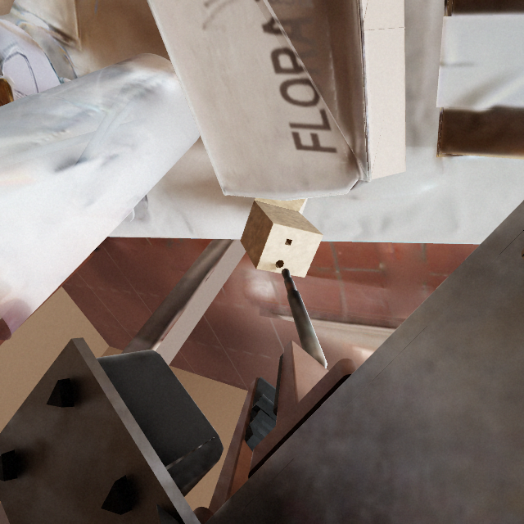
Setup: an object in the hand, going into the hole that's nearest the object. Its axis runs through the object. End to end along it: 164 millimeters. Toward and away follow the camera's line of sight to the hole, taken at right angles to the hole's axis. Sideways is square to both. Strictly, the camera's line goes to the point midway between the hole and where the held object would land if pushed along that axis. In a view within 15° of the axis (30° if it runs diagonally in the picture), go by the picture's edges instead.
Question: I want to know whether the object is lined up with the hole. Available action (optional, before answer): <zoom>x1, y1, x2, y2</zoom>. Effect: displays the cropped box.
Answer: <zoom>230, 230, 330, 330</zoom>
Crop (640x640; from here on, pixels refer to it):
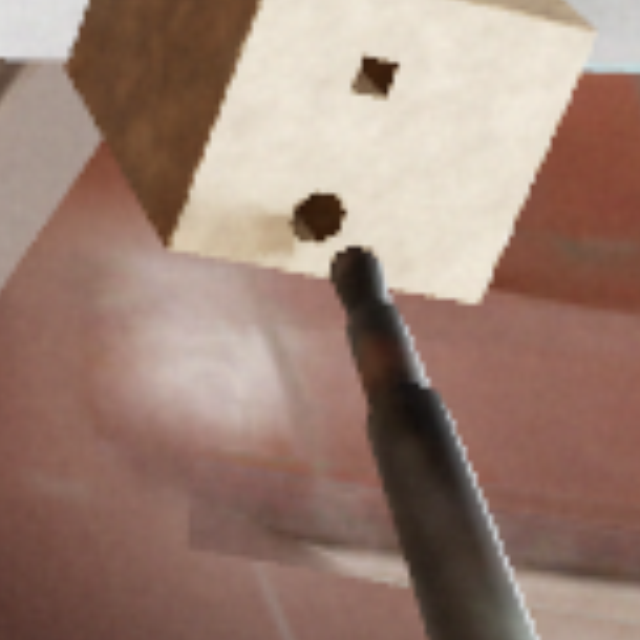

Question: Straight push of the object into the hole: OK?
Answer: No. Tilt the object's tail end 6 deg to the right and 17 deg further from the camera, pivoting on its leading end. Shift the object 1.8 mm nearer to the camera. Then slide it straight in.

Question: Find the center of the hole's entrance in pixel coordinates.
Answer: (318, 217)

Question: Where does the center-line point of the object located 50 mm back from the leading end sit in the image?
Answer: (411, 432)

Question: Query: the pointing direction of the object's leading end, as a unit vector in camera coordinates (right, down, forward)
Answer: [-0.05, -0.31, 0.95]

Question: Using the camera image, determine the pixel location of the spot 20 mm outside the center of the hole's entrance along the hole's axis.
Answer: (373, 297)

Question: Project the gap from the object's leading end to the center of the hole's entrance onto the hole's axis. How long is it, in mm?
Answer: 10.6 mm

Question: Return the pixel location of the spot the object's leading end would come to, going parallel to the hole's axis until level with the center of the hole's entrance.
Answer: (325, 227)

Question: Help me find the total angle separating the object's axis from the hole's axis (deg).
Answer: 18 deg
